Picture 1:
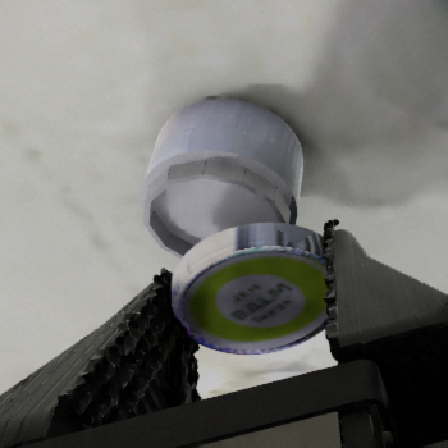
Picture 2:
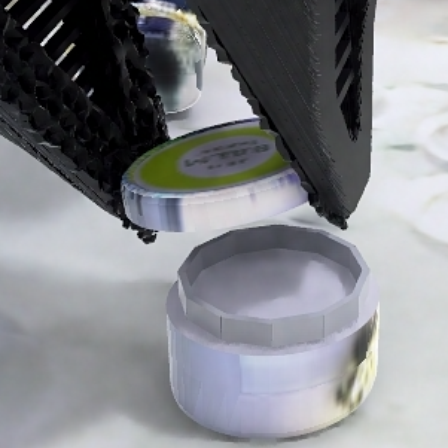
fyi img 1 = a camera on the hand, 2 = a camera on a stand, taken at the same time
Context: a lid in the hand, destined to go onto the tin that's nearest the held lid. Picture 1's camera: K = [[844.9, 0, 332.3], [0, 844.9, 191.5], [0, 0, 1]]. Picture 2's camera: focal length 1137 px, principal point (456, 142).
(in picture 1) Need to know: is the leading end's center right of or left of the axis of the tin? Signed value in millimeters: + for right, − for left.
+12.7
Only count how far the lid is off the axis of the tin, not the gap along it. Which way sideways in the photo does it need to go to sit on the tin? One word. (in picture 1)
left
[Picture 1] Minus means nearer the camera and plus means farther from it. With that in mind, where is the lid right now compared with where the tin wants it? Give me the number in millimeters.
+2.6 mm
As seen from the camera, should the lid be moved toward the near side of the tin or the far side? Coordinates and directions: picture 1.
near
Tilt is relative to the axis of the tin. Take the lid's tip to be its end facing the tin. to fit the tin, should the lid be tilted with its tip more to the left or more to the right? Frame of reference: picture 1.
right
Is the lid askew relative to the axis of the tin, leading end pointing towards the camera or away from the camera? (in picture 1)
Away
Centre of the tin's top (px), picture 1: (215, 225)
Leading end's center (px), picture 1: (258, 282)
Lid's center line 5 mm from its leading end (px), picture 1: (260, 298)
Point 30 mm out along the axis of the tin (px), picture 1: (192, 330)
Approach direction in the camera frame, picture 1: [0.08, -0.73, 0.68]
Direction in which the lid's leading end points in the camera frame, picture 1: [-0.13, -0.71, 0.69]
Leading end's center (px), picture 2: (237, 185)
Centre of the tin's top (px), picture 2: (274, 270)
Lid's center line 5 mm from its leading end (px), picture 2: (232, 161)
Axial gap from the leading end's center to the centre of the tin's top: 12.2 mm
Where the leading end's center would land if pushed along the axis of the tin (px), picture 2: (239, 241)
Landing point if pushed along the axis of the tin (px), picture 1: (265, 242)
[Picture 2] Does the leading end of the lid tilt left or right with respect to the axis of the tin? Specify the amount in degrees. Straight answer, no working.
10° right
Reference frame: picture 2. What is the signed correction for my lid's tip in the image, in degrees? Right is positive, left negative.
-10°
